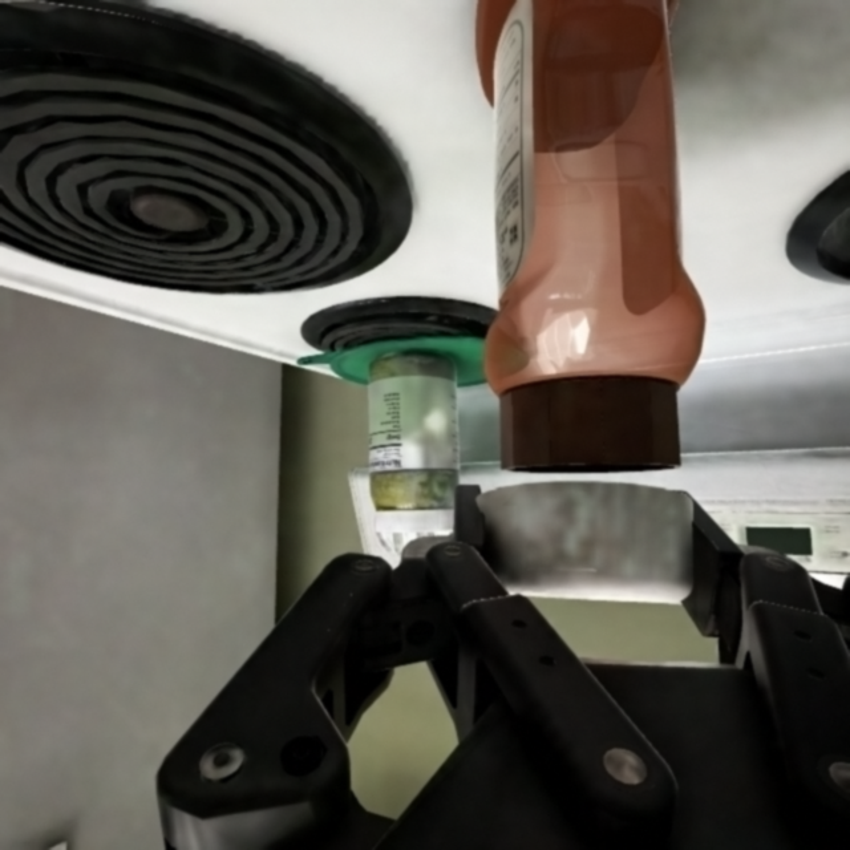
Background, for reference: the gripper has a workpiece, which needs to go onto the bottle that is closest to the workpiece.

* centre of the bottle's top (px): (588, 469)
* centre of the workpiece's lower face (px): (578, 501)
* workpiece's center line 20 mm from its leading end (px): (580, 580)
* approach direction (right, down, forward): [0.00, -0.99, 0.13]
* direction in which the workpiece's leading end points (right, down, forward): [0.05, -0.95, 0.30]
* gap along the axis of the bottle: 8.9 mm
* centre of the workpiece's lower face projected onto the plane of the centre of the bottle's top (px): (577, 467)

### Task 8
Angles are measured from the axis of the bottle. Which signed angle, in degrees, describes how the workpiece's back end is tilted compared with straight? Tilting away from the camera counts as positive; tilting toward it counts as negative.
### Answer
-10°

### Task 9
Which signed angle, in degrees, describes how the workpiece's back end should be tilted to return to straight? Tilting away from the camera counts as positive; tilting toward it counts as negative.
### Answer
+10°

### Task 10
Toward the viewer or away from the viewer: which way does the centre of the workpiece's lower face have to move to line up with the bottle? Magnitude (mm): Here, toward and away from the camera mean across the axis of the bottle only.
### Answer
Hard to tell from this view: probably between 4.0 mm away and 32.0 mm away. I'd look again from closer, or from another side.

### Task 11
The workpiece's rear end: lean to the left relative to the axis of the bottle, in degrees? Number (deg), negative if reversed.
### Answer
0
